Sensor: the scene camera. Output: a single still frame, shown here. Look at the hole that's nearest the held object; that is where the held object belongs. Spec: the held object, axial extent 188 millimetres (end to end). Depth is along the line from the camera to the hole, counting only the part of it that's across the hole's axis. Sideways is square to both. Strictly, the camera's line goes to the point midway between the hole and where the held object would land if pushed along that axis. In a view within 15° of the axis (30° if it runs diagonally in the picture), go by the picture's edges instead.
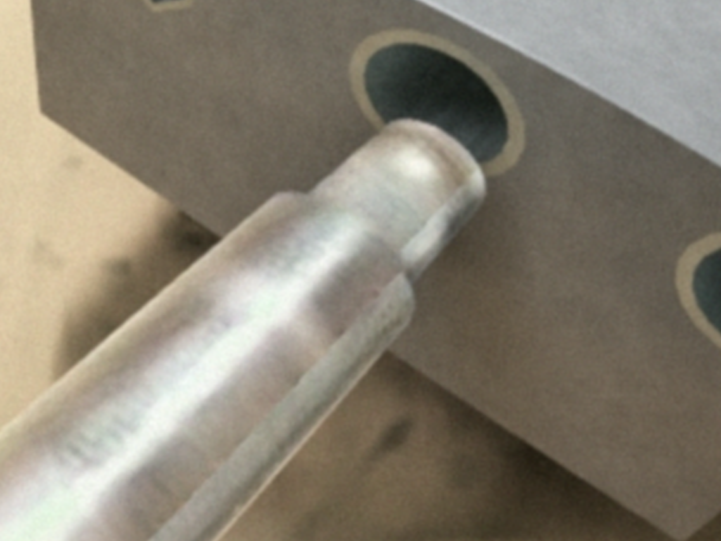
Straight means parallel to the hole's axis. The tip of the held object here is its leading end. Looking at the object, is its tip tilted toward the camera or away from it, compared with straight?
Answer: toward

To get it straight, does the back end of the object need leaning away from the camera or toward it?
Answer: Toward the camera

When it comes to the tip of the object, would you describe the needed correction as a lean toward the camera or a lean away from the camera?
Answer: Away

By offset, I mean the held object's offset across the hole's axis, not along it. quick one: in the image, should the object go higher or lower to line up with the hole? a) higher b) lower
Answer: a

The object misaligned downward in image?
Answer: Yes

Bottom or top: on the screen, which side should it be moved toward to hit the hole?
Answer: top
